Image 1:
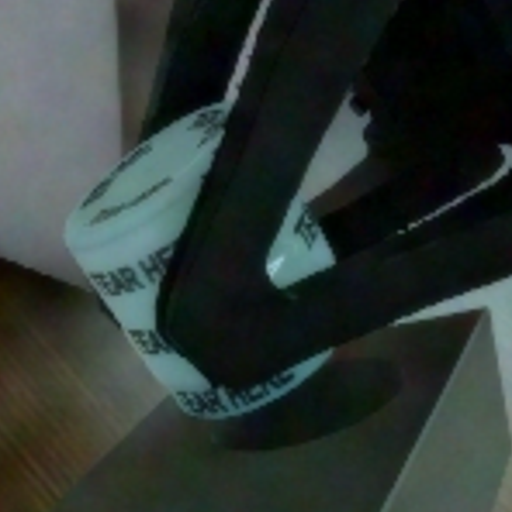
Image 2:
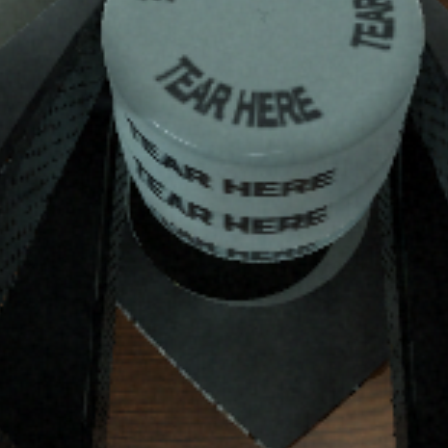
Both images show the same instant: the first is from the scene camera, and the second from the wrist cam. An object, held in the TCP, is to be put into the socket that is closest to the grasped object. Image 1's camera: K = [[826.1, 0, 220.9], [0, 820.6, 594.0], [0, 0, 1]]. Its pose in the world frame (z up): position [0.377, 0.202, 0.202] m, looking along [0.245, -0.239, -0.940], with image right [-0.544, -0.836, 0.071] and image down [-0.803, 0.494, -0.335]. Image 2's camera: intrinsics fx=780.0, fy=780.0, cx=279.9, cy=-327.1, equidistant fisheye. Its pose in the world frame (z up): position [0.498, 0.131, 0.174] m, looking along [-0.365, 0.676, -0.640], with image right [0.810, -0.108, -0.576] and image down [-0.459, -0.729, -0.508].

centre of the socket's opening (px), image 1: (304,401)
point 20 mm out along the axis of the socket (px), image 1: (269,285)
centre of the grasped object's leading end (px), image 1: (263,353)
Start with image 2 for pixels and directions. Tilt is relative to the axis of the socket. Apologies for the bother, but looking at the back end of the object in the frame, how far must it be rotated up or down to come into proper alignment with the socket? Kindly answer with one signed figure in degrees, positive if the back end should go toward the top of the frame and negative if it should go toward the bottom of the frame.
-15.3°
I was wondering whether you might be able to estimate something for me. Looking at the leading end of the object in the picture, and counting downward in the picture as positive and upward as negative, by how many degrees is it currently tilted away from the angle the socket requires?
+15.3°
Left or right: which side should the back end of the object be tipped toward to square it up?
Right
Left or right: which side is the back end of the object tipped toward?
Left
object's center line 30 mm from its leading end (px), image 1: (160,184)
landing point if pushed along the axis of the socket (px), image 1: (282,413)
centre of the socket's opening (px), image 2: (249,190)
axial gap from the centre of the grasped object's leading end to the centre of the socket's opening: 10.6 mm
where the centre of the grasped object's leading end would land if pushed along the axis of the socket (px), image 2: (248,160)
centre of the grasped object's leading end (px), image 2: (257,149)
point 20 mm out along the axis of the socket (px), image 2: (269,174)
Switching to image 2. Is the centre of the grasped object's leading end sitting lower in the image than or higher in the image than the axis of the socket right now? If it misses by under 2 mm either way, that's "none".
higher
